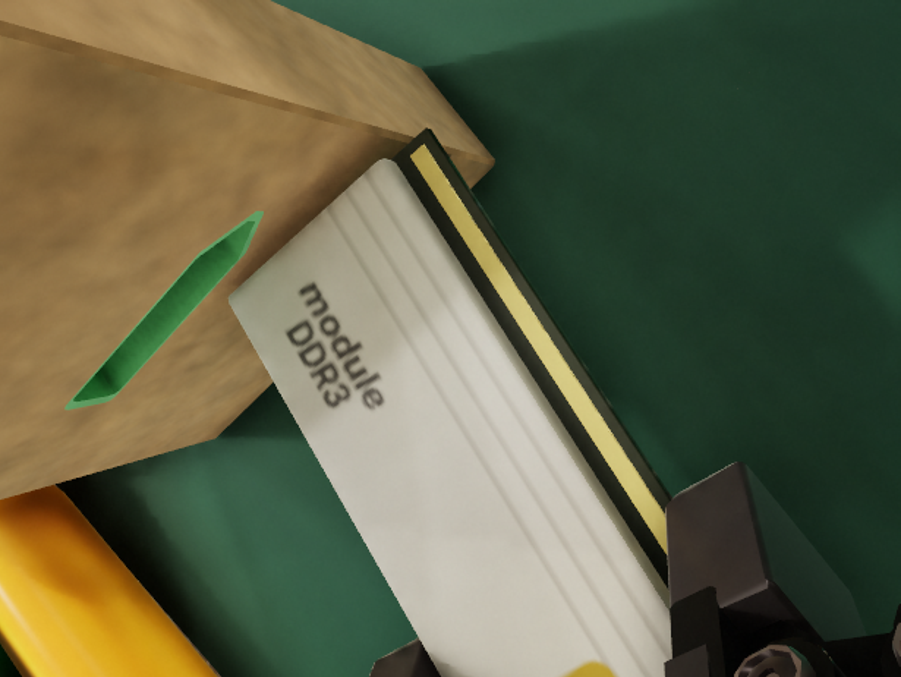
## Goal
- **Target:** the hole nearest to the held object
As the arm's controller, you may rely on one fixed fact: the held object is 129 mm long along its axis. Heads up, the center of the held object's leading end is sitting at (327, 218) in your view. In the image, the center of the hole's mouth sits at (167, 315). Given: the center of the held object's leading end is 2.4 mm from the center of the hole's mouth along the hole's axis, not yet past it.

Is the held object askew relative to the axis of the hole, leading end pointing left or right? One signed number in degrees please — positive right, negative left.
5
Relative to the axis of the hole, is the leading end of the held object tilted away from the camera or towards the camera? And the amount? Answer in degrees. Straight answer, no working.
towards, 1°
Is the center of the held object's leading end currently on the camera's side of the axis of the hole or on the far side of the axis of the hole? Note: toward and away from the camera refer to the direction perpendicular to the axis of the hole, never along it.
camera's side
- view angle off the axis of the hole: 67°
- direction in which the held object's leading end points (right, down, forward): [-0.51, -0.84, 0.19]
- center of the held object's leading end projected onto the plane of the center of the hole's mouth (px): (315, 201)
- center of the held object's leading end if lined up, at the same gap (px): (178, 332)
